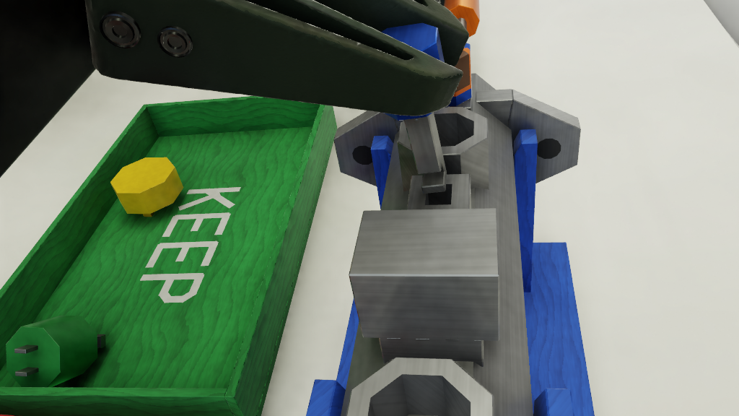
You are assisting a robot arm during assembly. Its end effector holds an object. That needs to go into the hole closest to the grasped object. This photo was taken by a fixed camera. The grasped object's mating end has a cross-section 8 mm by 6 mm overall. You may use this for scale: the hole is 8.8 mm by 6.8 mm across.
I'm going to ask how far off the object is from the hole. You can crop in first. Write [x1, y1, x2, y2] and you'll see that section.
[380, 70, 510, 200]
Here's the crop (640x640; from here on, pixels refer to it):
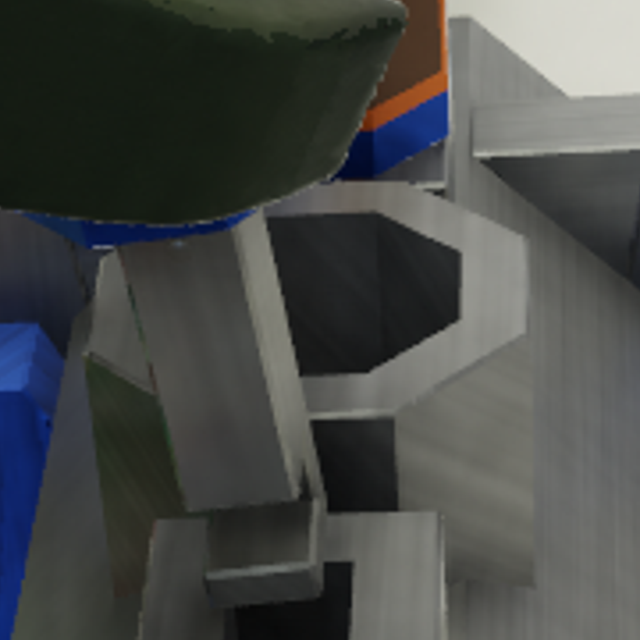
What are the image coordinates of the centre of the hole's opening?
(288, 612)
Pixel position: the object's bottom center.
(269, 557)
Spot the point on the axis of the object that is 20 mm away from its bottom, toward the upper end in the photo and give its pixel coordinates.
(197, 255)
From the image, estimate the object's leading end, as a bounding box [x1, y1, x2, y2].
[210, 503, 328, 612]
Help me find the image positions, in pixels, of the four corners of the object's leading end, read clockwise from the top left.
(219, 515), (328, 503), (322, 601), (210, 612)
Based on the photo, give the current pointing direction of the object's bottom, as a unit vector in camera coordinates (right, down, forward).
[0.25, 0.72, 0.65]
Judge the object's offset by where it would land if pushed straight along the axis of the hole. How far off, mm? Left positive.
0.7 mm
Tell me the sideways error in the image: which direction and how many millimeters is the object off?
Left, 0.7 mm
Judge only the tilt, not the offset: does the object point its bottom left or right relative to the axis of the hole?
right
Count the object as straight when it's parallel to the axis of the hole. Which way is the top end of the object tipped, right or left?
It's tipped left.
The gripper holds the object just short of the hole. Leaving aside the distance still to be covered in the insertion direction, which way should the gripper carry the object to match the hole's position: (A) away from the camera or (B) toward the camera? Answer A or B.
B
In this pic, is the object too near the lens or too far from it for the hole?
Too far
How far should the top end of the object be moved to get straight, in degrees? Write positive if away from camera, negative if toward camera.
+3°
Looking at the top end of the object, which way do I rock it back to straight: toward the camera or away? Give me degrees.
Away from the camera, 3°
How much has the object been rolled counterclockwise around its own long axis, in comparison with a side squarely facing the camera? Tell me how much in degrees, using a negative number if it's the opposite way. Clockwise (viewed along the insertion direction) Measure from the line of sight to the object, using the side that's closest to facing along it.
-12
